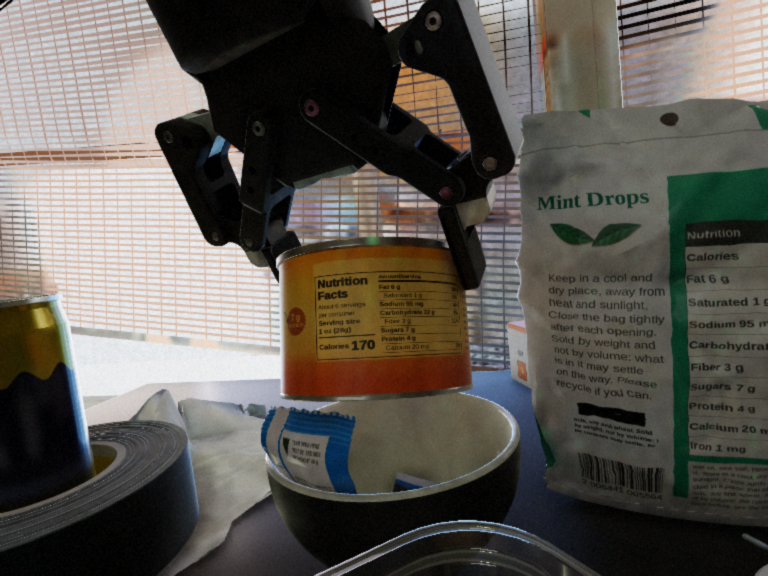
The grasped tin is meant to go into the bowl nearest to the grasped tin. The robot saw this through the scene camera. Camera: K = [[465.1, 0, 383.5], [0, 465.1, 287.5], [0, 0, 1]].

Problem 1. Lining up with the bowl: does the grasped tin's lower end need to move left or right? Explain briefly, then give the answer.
Leading end at (377, 391), bowl at (391, 429)
Gap along the axis ≈ 22.3 mm
Pushed straight in, it lands at (382, 439)
Its miss has a component of 9.5 px left
Scale that way ≈ 2.18 px/mm
Offset = 9.5 / 2.18 = 4.4 mm
So: Right

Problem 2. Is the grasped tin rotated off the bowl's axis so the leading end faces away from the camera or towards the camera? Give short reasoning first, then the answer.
If it were straight, the grasped tin would be seen about 72° from end-on
It's seen about 86° from end-on
Its top leans 86 - 72 = 14° away from the camera, so its leading end points towards the camera
So: Towards

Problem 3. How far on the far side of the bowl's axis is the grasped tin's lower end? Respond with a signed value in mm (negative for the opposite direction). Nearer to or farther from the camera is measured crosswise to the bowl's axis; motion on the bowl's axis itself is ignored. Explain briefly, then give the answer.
Leading end at (377, 391), bowl at (391, 429)
Gap along the axis ≈ 22.3 mm
Pushed straight in, it lands at (382, 439)
Its miss has a component of 8.6 px towards the camera
Scale that way ≈ 0.88 px/mm
Offset = 8.6 / 0.88 = 9.8 mm
So: -9.8

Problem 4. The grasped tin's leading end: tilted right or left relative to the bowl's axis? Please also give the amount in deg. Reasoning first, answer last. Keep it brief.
Leading end at (377, 391)
50 mm back along its center line: (372, 280)
If it were straight, that would be at (364, 279)
The difference has a component of 7.9 px right
At about 2.24 px/mm, that's 7.9 / 2.24 = 3.5 mm
Its top leans asin(3.5 / 50) = 4° that way, so its leading end points left
So: Left, 4 deg

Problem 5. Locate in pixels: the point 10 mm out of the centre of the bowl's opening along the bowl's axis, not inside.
(388, 409)

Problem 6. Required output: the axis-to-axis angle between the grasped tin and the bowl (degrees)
14 deg
